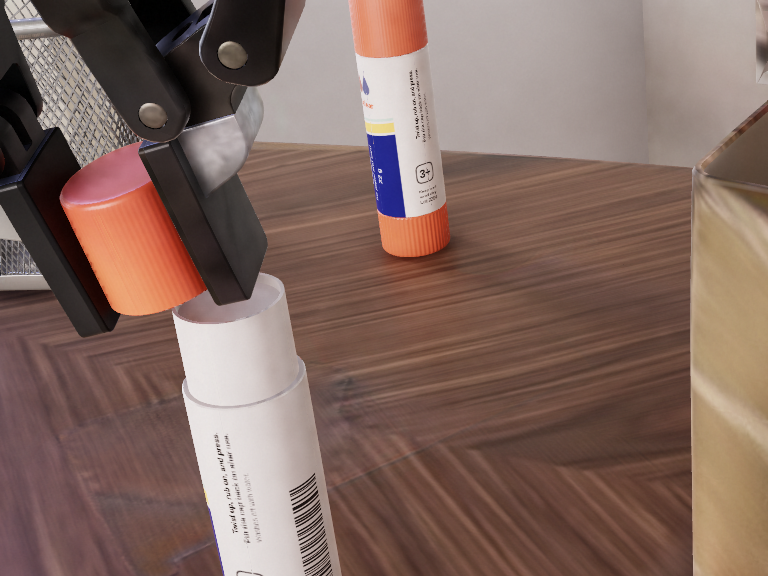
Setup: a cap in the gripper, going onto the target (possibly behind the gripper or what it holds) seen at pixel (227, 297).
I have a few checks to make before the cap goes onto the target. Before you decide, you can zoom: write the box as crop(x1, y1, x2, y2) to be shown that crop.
crop(50, 60, 410, 420)
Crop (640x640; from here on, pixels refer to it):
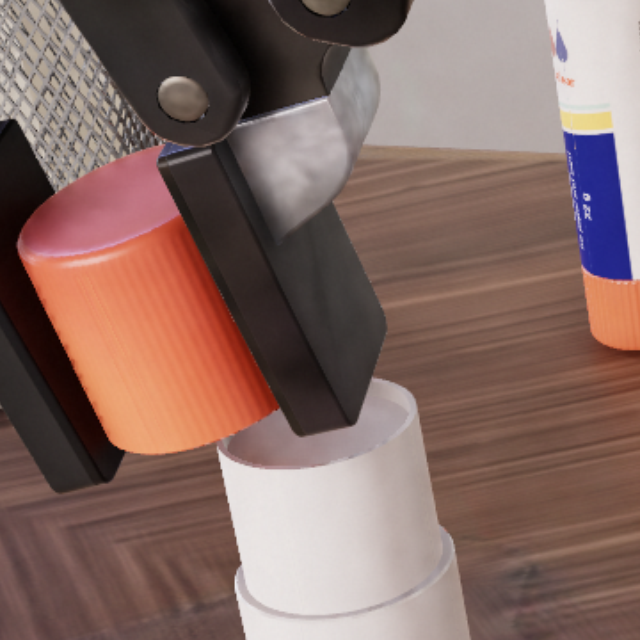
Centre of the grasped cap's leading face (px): (215, 387)
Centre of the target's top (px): (316, 421)
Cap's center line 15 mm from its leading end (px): (163, 276)
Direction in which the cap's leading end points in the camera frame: [0.31, 0.82, 0.48]
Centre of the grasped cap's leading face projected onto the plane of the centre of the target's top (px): (228, 444)
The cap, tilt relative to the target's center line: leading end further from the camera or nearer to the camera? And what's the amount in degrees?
Further, 2°
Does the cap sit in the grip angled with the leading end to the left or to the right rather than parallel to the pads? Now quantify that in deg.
Left, 1°
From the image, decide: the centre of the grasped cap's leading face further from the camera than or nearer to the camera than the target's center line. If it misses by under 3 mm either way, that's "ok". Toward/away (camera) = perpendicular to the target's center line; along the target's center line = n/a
ok
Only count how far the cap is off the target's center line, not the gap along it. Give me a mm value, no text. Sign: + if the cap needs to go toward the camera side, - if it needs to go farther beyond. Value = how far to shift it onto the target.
-1.4
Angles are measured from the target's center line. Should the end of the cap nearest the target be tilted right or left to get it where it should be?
left
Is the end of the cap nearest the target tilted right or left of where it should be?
right
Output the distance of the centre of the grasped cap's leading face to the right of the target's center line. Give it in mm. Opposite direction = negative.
-10.5
